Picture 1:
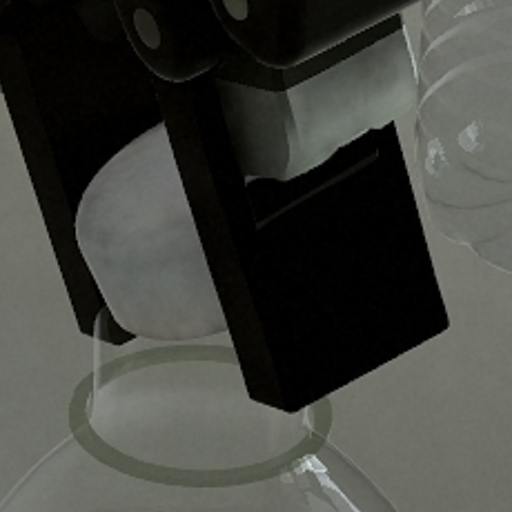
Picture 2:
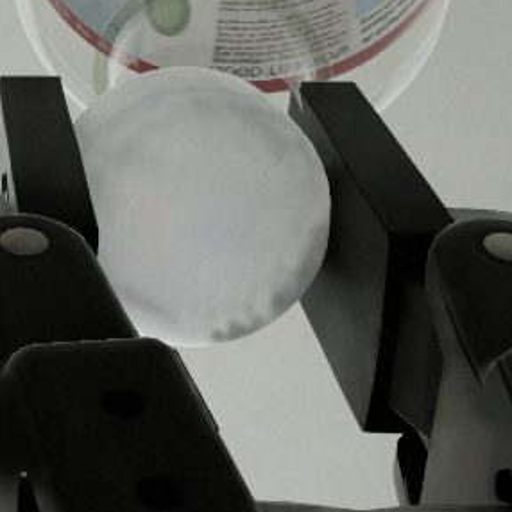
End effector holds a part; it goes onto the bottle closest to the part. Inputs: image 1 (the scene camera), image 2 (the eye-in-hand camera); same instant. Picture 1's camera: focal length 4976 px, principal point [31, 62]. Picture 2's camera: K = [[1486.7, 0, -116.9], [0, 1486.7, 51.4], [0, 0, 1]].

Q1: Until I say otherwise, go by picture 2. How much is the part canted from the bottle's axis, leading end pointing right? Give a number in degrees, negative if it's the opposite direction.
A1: -12

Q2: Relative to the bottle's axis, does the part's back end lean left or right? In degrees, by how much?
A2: Right, 12°

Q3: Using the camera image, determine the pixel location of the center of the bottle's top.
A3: [201, 128]

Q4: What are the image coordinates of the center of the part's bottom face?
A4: [179, 193]

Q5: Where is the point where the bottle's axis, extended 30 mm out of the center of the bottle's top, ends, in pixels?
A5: [173, 300]

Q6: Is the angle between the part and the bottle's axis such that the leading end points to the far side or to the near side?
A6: Far side

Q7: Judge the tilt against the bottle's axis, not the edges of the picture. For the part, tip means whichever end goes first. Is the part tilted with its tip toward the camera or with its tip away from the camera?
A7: It's tilted 23° with its tip away from the camera.

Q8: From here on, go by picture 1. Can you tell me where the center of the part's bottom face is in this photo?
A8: [237, 256]

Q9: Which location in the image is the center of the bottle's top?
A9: [202, 328]

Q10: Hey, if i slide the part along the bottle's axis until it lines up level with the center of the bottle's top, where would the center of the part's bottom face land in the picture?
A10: [235, 324]

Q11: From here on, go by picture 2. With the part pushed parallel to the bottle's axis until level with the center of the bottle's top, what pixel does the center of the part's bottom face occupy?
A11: [187, 151]

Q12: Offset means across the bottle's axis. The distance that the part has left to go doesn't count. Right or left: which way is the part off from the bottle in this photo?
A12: It's off to the left.

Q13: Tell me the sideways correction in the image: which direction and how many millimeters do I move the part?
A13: Right, 1.1 mm

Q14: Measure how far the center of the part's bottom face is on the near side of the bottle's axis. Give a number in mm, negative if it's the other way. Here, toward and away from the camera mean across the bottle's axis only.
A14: -3.4

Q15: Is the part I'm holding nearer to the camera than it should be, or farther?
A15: It's farther than it should be.

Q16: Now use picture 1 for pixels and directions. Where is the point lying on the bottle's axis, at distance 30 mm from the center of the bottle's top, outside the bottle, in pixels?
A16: [208, 72]

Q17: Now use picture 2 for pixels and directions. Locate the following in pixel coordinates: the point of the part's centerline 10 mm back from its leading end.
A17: [197, 219]
